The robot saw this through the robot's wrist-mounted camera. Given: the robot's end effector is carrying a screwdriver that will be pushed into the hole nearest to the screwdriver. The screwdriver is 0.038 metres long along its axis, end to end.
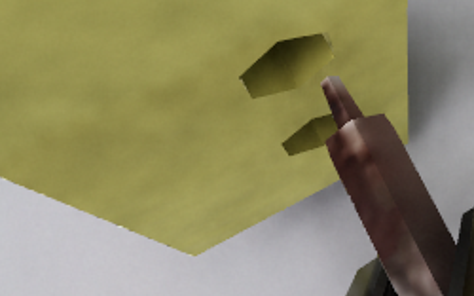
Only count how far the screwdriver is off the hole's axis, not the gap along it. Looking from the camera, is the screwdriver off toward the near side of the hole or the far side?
Far side

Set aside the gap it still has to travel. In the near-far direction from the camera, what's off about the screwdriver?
It's too far from the camera.

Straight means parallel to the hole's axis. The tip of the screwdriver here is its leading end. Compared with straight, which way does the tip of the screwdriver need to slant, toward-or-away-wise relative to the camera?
Toward the camera

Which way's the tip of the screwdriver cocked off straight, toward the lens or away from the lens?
Away

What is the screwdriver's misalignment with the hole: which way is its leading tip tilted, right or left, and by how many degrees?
Right, 2 degrees

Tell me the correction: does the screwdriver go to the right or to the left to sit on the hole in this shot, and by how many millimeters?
To the left, 3.0 millimeters
